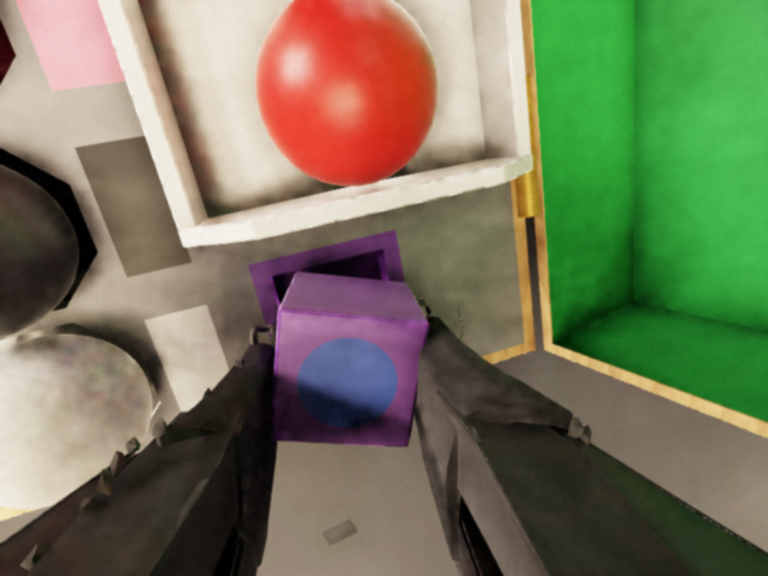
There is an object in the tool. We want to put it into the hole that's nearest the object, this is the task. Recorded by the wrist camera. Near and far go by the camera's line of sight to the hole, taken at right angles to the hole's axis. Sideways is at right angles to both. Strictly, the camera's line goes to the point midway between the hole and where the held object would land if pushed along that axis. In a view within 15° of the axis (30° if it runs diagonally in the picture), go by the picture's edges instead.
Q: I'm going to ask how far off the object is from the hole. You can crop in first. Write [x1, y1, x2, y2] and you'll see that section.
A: [190, 200, 450, 460]
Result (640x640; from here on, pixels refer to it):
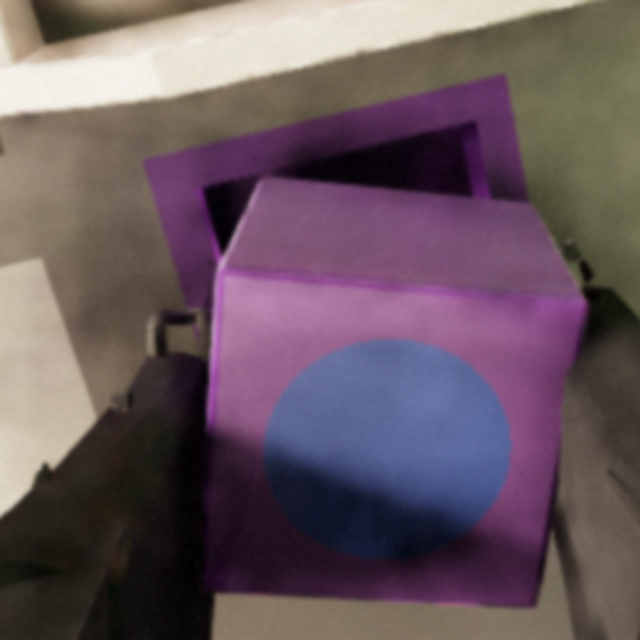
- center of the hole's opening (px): (370, 285)
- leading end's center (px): (386, 317)
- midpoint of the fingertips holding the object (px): (389, 332)
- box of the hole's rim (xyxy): [194, 122, 523, 443]
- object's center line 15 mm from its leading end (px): (387, 400)
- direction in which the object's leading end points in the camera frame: [-0.09, -0.28, 0.96]
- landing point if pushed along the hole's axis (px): (368, 280)
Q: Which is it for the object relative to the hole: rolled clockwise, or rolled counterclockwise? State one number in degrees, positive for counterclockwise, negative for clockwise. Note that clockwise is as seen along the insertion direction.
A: -17
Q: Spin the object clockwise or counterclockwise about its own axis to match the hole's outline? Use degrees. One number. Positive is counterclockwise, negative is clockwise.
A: 17
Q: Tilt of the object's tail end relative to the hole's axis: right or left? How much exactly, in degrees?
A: 9° left
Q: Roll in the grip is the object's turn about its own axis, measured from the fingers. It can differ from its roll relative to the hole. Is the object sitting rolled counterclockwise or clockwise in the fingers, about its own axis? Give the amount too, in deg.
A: 9° clockwise
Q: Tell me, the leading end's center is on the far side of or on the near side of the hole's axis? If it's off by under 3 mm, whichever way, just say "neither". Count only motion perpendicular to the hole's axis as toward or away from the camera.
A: neither
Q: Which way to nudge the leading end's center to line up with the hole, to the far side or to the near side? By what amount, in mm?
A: 0.5 mm to the far side
